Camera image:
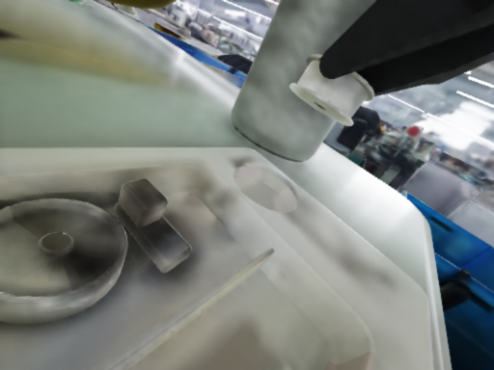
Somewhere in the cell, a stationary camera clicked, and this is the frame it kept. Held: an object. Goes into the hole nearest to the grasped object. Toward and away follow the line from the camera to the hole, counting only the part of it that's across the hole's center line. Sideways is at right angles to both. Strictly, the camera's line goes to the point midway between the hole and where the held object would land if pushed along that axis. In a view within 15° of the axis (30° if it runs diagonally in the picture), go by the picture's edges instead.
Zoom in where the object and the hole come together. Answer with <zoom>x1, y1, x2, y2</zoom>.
<zoom>200, 30, 400, 230</zoom>
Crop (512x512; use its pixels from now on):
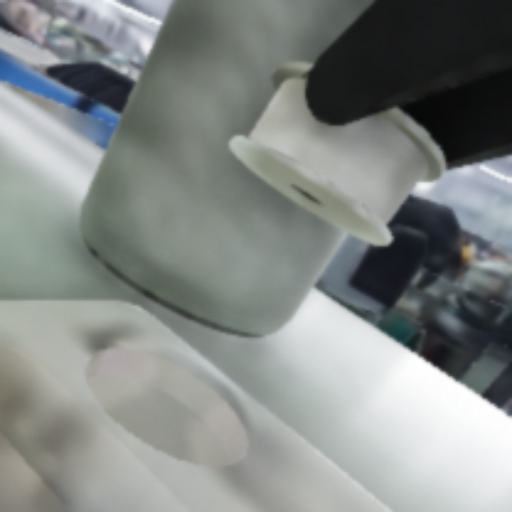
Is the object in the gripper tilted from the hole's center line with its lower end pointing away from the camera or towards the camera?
Towards
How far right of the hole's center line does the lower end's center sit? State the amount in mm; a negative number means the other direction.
1.4
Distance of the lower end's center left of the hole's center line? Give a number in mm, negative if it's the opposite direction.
-1.4
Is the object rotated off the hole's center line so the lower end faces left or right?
Left
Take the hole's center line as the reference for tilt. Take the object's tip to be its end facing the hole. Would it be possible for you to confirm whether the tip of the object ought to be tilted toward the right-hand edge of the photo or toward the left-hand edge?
It ought to be tilted toward the right-hand edge.
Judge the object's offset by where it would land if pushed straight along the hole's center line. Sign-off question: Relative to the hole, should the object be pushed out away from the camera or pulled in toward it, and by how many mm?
In toward the camera, 9.8 mm
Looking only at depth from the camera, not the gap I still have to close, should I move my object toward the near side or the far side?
Toward the near side.
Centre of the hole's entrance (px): (168, 401)
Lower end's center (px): (305, 196)
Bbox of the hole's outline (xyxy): [84, 348, 248, 467]
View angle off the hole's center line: 63 degrees
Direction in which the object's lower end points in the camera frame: [-0.52, 0.79, 0.33]
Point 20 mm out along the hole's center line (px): (238, 287)
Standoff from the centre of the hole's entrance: 33.0 mm
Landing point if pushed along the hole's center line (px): (189, 383)
